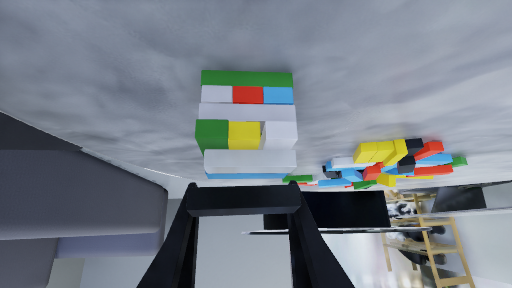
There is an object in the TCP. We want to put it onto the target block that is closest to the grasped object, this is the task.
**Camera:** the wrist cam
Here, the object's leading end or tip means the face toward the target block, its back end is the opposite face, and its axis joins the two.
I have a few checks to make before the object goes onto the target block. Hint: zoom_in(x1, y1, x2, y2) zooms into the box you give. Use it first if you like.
zoom_in(170, 108, 350, 288)
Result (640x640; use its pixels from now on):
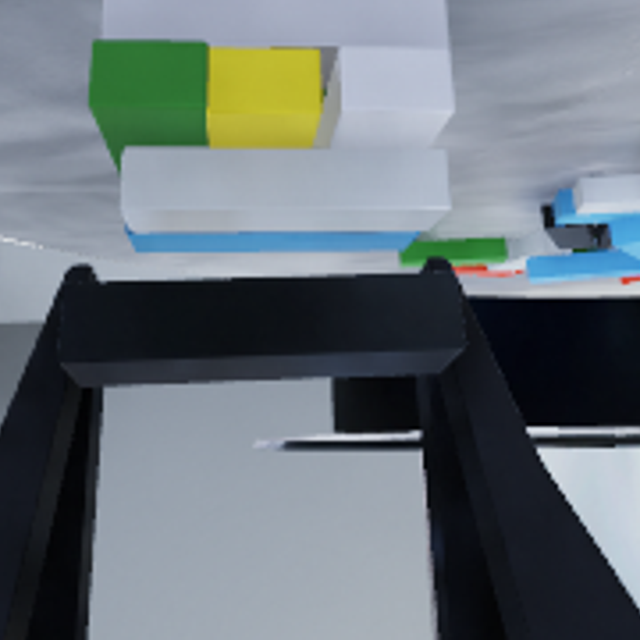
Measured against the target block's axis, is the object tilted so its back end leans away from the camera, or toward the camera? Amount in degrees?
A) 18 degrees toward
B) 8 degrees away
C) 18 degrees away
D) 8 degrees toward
D
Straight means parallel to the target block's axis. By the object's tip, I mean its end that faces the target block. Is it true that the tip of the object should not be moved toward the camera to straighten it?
No
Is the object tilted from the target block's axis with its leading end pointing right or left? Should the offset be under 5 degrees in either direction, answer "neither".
neither
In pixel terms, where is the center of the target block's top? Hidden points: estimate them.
[263, 131]
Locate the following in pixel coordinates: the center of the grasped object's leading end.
[262, 294]
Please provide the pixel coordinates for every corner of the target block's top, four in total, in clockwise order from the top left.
[204, 112], [325, 112], [314, 148], [207, 148]
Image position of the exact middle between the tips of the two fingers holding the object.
[261, 272]
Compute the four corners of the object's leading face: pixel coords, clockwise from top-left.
[62, 281], [457, 270], [432, 304], [84, 316]
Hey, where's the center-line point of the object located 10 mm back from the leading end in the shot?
[264, 367]
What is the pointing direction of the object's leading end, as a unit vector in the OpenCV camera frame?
[-0.05, -0.88, 0.47]
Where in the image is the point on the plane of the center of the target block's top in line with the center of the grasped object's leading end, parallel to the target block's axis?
[261, 131]
